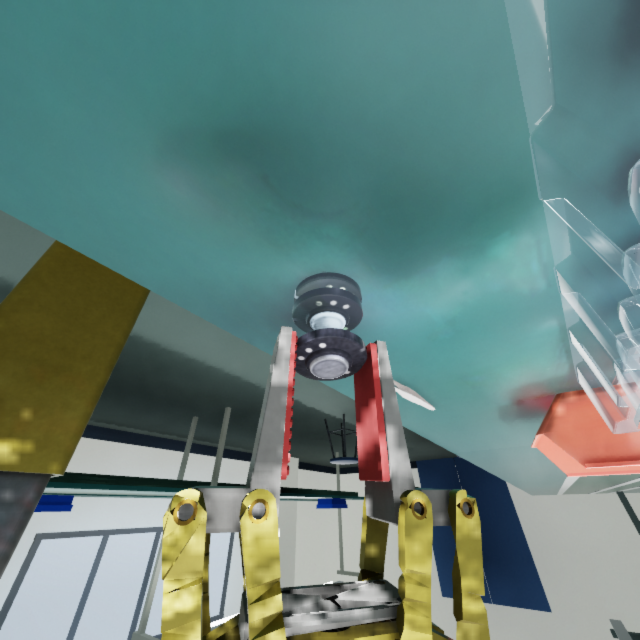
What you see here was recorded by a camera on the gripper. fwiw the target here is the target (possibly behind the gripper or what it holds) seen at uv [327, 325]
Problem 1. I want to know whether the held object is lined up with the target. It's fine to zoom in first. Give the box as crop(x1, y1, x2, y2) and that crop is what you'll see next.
crop(280, 280, 400, 400)
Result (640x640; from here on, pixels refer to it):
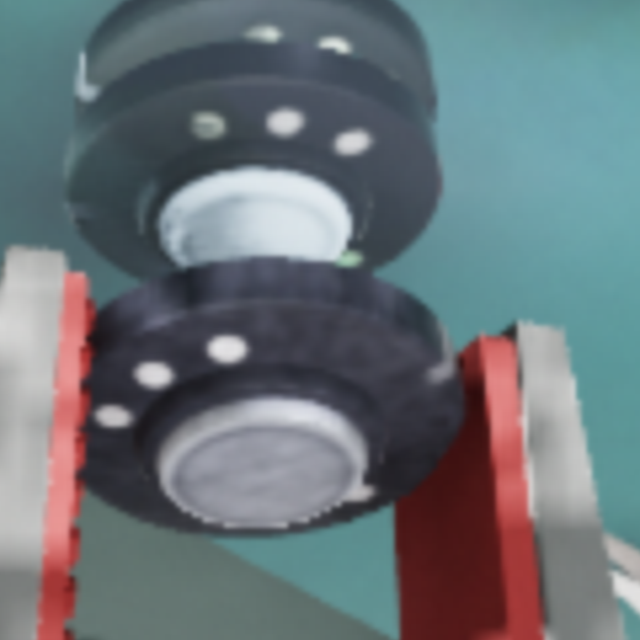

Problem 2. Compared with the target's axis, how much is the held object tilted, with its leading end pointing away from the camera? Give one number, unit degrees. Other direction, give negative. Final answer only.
8

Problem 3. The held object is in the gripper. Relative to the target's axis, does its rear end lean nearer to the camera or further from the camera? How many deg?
Nearer, 8°

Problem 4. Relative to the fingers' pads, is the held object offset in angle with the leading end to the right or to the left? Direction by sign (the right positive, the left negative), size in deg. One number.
1

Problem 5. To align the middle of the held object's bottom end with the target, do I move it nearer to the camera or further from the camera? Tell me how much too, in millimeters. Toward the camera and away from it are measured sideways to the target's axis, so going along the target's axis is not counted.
Nearer, 2.9 mm

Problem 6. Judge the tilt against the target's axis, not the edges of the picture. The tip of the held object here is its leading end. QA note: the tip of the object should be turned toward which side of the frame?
Right

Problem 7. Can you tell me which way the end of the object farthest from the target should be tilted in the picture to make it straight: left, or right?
Left

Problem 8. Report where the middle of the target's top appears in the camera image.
(254, 243)

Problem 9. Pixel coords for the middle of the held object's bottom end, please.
(256, 385)

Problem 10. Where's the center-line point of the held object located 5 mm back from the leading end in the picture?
(260, 431)

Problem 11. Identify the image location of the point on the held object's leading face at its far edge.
(261, 493)

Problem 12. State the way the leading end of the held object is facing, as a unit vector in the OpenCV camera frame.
[-0.03, -0.73, 0.68]

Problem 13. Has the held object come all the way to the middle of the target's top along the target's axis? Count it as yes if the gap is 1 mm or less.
No

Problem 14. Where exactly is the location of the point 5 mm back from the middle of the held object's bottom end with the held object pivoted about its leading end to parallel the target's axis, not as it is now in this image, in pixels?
(258, 435)

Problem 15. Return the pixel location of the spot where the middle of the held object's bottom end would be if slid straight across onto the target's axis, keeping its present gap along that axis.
(258, 369)

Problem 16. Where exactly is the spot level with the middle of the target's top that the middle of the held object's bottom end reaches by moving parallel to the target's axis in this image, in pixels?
(253, 260)
